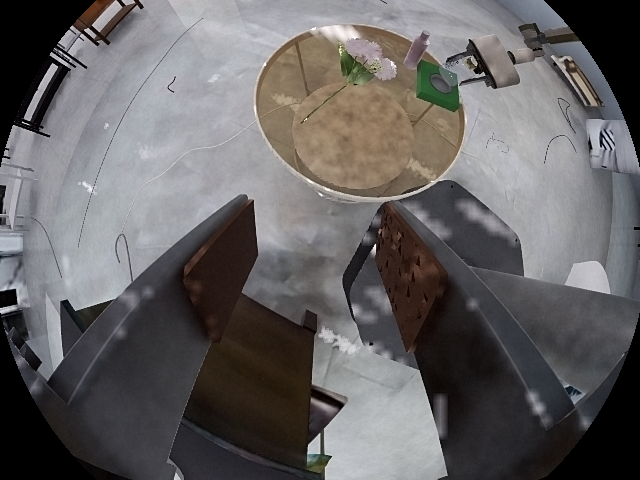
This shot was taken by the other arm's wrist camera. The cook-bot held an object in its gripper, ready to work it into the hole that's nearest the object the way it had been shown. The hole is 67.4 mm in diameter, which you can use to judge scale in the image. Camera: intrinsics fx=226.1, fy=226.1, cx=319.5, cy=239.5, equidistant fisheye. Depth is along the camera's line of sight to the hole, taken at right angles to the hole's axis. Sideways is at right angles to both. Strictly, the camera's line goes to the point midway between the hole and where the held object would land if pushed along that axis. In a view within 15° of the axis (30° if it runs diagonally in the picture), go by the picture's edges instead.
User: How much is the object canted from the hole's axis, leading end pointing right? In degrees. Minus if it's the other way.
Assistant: -19
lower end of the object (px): (446,76)
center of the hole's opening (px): (441,83)
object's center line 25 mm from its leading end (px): (453,72)
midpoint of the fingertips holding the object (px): (453,71)
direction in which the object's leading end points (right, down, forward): [-0.40, -0.02, 0.92]

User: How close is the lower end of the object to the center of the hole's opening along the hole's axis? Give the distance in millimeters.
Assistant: Hard to tell at this size: about 20 to 92 mm. A closer look would help.
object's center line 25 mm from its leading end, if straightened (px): (450,71)
